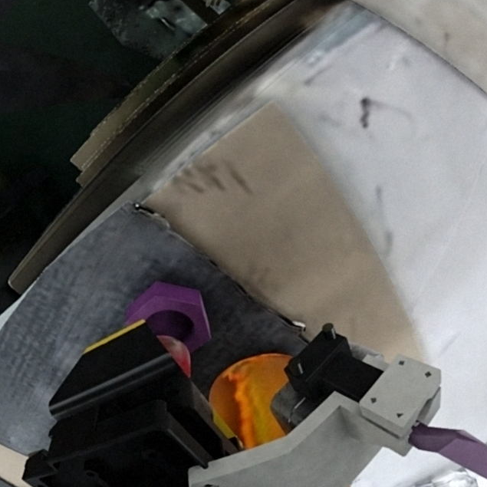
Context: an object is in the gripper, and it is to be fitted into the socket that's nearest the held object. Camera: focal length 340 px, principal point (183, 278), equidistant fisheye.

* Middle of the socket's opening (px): (168, 331)
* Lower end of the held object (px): (162, 356)
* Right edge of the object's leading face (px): (189, 357)
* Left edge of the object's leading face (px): (134, 355)
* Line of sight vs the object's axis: 38°
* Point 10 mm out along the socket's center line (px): (168, 341)
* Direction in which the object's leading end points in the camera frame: [-0.03, -0.42, 0.91]
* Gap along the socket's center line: 25 mm
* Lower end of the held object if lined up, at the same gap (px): (168, 357)
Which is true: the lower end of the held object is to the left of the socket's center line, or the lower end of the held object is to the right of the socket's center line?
Left
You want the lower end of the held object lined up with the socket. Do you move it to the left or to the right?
Right
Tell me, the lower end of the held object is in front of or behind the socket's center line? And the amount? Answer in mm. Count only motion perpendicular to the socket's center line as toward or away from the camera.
In front, 1 mm
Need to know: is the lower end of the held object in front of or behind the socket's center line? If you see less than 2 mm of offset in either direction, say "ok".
ok
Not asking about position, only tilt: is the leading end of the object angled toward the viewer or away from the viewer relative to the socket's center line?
Away
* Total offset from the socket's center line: 4 mm
